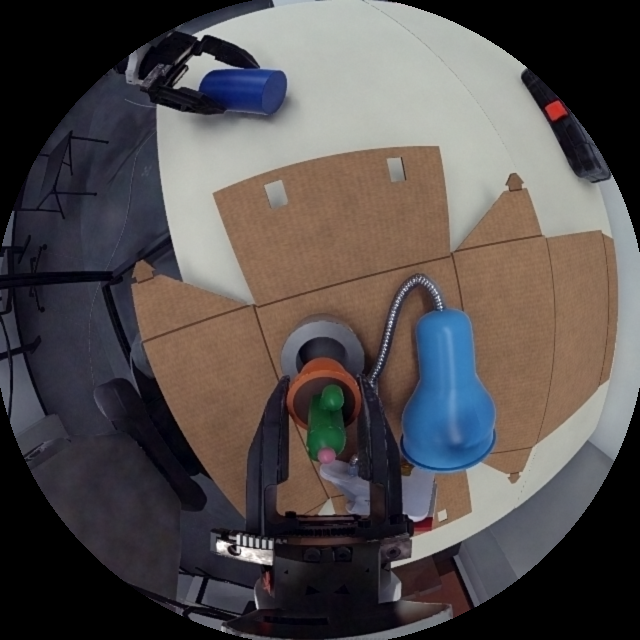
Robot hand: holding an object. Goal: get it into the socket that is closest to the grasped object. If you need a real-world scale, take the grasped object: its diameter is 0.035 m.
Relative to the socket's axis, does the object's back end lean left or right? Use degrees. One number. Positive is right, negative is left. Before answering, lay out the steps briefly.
Leading end at [323, 379]
50 mm back along its center line: [325, 432]
If it were straight, that would be at [325, 431]
The difference has a component of 0.5 px right
At about 2.65 px/mm, that's 0.5 / 2.65 = 0.2 mm
Its back end leans asin(0.2 / 50) = 0° that way
Answer: 0
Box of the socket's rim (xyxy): [295, 336, 349, 386]
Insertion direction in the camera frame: [0.00, -0.15, 0.99]
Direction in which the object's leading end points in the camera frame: [-0.01, -0.17, 0.99]
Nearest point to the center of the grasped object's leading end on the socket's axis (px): [323, 376]
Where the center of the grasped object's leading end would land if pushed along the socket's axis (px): [322, 365]
